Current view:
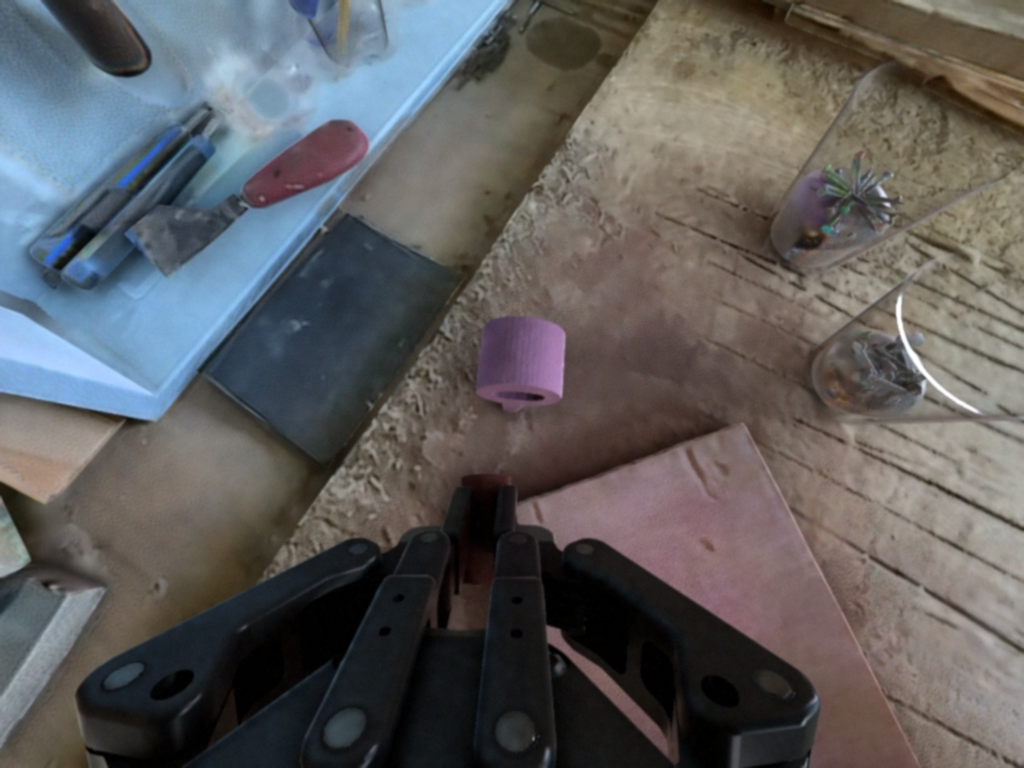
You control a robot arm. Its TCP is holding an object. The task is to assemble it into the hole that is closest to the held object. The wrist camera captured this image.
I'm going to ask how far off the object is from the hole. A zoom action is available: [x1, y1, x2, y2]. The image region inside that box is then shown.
[300, 330, 610, 640]
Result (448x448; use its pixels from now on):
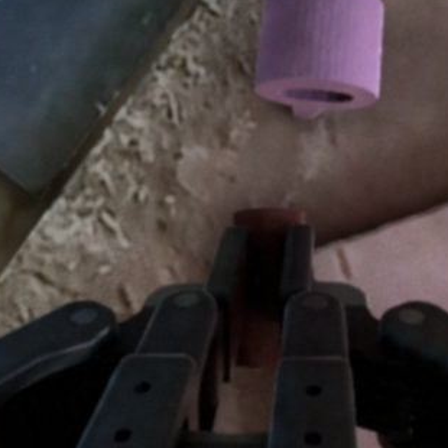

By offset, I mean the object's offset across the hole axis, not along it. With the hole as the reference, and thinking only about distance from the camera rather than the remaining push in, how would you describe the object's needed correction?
Further from the camera

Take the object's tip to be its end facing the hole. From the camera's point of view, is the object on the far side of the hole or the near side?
The near side

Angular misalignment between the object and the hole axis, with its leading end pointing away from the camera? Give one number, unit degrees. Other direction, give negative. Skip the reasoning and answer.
3

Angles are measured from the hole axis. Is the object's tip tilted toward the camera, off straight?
No.

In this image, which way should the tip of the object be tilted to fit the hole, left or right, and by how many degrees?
Right, 5 degrees

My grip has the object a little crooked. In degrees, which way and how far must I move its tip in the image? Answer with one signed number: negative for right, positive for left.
-5°

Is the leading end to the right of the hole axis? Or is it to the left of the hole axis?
Left

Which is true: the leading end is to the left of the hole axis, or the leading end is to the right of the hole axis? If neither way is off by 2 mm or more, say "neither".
Left

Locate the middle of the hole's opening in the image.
(315,95)

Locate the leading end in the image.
(268,209)

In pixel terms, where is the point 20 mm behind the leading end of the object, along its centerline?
(267,285)

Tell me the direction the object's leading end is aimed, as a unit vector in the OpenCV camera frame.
[0.00, -0.95, 0.32]

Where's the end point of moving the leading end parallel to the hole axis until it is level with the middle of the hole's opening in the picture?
(281,86)

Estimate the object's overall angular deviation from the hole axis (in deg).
6

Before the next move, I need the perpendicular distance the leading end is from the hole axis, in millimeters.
12.8
